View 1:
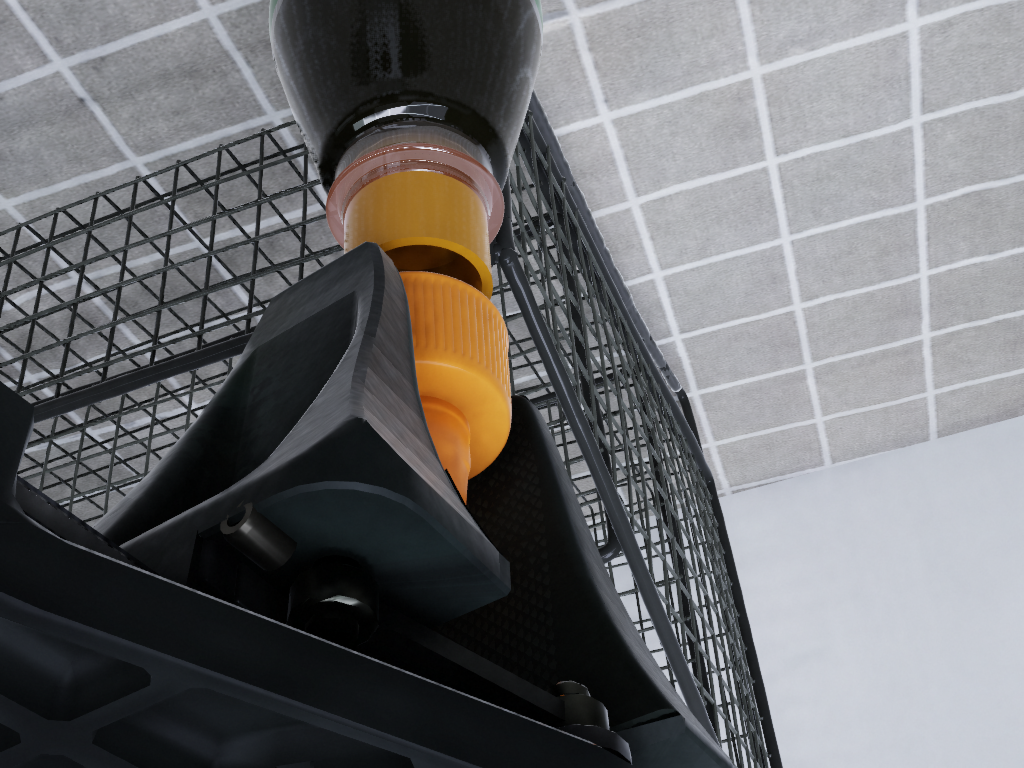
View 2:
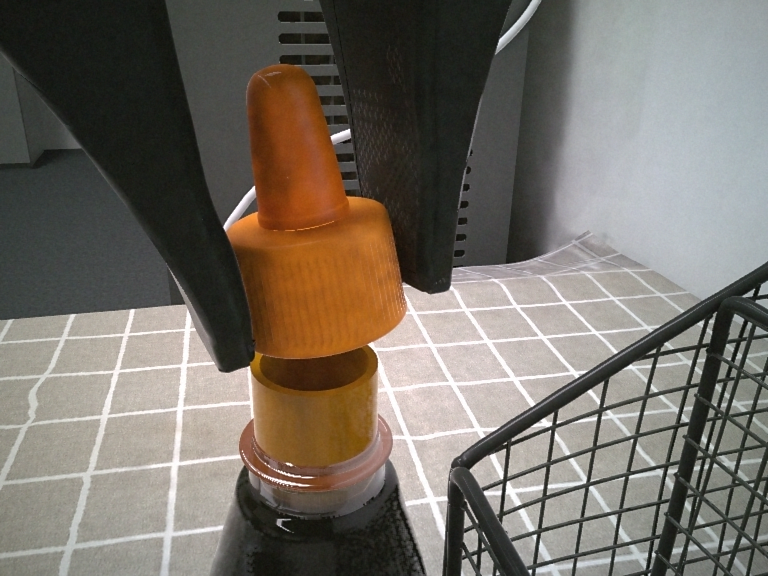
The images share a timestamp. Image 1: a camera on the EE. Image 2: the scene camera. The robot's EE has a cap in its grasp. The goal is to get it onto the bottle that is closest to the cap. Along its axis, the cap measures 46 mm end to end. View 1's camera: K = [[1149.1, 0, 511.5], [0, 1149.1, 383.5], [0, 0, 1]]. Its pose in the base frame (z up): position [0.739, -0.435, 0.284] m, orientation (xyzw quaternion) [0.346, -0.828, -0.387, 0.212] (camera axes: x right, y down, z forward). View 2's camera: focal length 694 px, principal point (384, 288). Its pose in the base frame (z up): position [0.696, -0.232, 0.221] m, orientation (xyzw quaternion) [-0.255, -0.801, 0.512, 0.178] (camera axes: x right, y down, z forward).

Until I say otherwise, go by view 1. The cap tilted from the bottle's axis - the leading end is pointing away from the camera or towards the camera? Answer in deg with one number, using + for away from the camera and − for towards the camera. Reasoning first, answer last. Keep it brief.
If it were straight, the cap would be seen about 50° from end-on
It's seen about 41° from end-on
Its back end leans 50 - 41 = 9° towards the camera, so its leading end points away from the camera
Answer: 9
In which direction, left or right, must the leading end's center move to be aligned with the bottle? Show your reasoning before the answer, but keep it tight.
Leading end at (412, 346), bottle at (419, 290)
Gap along the axis ≈ 10.3 mm
Pushed straight on, it lands at (410, 299)
Its miss has a component of 9.2 px left
Scale that way ≈ 5.93 px/mm
Offset = 9.2 / 5.93 = 1.6 mm
Answer: Right
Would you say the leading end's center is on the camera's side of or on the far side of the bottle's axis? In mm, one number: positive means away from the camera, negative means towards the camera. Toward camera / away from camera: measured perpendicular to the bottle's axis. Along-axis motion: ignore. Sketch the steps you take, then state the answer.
View 1: leading end at (412, 346), bottle at (419, 290)
View 2: leading end at (324, 318), bottle at (314, 361)
Let g be the gap along the axis, d the offset away from view 1's camera, and s the offset to the right in view 1
s ≈ -1.6 mm
In view 1 it looks 9.2 mm out along the axis: 0.74 g + 0.68 d = 9.2
In view 2 it looks 1.9 mm across the axis (right is positive): 0.97 d + 0.24 s = 1.9
Solving: g = 10.3 mm, d = 2.4 mm
Answer: 2.4
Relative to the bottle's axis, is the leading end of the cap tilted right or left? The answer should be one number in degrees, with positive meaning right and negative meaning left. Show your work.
Leading end at (412, 346)
10 mm back along its center line: (414, 387)
If it were straight, that would be at (413, 394)
The difference has a component of 0.7 px right
At about 6.33 px/mm, that's 0.7 / 6.33 = 0.1 mm
Its back end leans asin(0.1 / 10) = 1° that way, so its leading end points left
Answer: -1
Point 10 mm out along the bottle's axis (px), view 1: (421, 335)
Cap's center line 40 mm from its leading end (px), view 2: (284, 102)
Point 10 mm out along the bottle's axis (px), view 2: (314, 315)
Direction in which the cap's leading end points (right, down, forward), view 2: [0.13, 0.92, 0.38]
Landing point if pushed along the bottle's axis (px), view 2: (324, 366)
